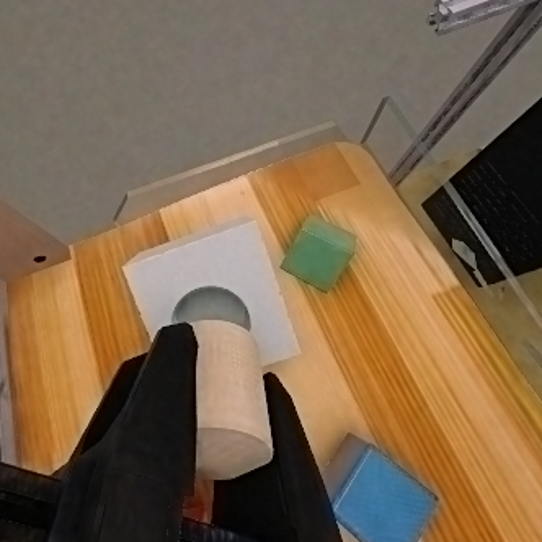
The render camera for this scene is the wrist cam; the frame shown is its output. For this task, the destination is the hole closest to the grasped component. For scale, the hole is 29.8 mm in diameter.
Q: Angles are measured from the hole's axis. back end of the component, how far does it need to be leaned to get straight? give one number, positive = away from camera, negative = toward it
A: -28°

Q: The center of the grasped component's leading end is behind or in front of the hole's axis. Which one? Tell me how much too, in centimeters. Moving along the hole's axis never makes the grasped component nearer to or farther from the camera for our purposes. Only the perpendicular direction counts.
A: 0.02 cm behind
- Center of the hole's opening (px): (210, 324)
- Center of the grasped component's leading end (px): (211, 350)
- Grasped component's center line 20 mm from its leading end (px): (211, 414)
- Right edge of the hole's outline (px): (250, 323)
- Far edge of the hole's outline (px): (212, 362)
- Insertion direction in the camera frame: [0.02, -0.13, 0.99]
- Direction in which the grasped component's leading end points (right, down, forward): [0.03, -0.58, 0.81]
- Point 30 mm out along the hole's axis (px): (212, 365)
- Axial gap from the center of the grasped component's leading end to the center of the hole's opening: 2.02 cm
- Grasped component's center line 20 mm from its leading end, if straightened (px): (213, 386)
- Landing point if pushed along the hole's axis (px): (210, 325)
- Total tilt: 28°
